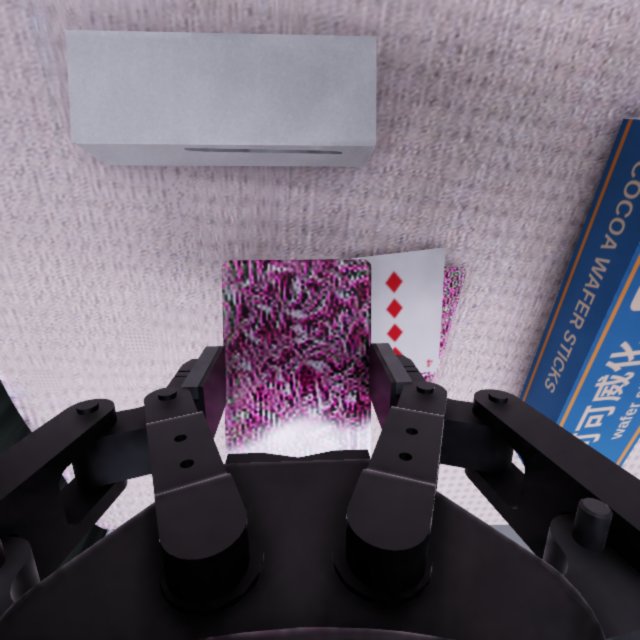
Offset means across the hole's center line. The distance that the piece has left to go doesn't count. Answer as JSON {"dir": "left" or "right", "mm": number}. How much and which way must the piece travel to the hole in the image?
{"dir": "left", "mm": 11.6}
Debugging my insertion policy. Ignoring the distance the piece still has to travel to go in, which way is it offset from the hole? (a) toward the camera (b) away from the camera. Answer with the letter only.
a
